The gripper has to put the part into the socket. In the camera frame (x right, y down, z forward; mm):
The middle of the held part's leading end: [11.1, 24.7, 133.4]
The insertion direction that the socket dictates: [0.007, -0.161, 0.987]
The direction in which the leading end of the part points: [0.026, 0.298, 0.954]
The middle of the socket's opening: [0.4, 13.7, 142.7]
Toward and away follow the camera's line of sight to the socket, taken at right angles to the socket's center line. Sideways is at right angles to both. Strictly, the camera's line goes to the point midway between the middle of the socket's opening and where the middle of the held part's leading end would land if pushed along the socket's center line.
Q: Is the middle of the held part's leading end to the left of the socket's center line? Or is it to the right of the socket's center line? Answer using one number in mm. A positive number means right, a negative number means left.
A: 9.6
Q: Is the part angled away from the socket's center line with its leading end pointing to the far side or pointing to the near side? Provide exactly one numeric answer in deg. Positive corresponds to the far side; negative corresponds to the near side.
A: 27
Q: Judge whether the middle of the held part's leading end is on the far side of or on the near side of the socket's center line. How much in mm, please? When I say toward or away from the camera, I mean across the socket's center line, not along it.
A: 10.6 mm to the far side
